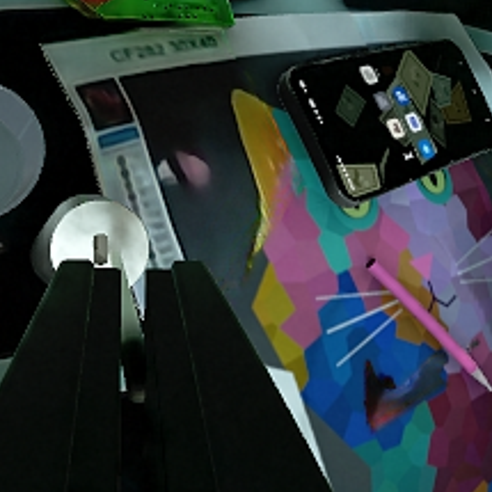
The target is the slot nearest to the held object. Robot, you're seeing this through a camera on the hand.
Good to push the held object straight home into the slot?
Not yet. Tilt the held object's rear end 7° to the right and 3° toward the bottom of the picture, pivoting on its leading end. Twist it 10° clockwise, as seen from its rear end. Shift the held object 3.9 mm to the left and 3.3 mm toward the top of the picture. Then push it straight in.
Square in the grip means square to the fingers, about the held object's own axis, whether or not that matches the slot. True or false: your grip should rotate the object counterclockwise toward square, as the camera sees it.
False
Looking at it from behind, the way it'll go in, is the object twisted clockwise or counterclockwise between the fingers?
counterclockwise
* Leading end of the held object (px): (116, 264)
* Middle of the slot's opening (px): (100, 249)
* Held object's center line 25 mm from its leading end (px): (119, 275)
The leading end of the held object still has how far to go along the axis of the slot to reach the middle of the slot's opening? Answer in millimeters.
Can't tell exactly from nearly end-on: about 0 to 18 mm. A look from the side would settle it.
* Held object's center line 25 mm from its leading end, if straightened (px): (131, 281)
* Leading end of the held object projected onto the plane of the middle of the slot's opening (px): (113, 260)
